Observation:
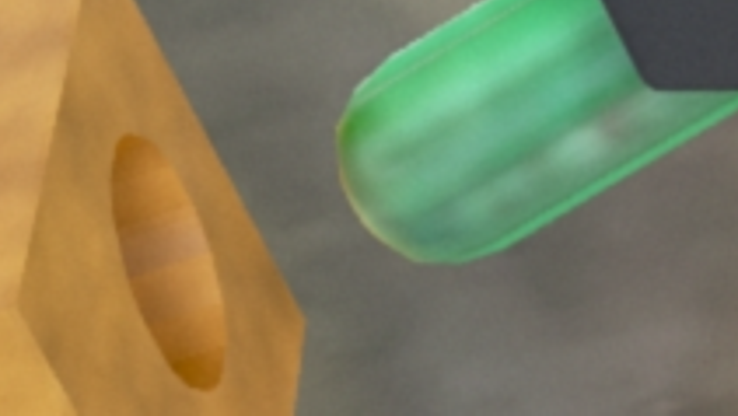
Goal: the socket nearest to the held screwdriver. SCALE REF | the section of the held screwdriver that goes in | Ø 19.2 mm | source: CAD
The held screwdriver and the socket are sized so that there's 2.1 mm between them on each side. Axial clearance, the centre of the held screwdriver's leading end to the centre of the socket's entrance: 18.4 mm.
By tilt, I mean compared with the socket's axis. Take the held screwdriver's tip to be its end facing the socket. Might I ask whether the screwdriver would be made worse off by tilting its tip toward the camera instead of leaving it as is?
No

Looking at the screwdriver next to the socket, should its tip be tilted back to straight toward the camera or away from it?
Its tip should be tilted back toward the camera.

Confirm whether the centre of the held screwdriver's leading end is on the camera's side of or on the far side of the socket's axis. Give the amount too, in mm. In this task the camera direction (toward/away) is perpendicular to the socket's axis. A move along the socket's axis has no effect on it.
0 mm

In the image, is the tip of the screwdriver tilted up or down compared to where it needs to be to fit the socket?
down
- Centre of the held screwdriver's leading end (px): (362, 203)
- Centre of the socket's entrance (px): (169, 262)
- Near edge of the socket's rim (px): (126, 276)
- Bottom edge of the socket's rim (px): (209, 392)
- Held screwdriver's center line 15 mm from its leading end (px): (504, 118)
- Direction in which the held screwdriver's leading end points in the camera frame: [-0.85, 0.51, 0.14]
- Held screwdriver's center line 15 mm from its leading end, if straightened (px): (520, 152)
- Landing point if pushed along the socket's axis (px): (169, 266)
